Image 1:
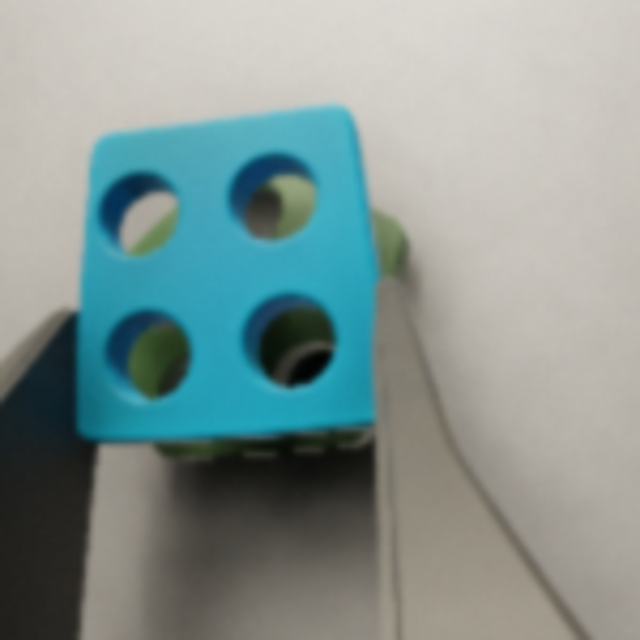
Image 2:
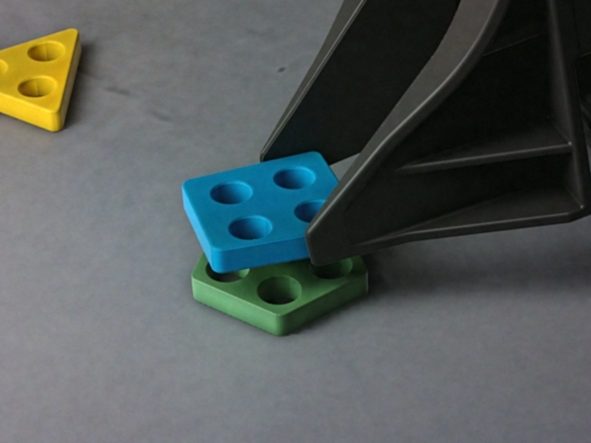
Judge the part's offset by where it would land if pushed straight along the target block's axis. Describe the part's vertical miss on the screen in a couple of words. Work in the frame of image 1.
Too far up

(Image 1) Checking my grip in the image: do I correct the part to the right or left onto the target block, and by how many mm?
Left, 1.6 mm

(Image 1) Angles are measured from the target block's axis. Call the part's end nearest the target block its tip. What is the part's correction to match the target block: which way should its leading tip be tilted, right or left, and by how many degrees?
Right, 4 degrees
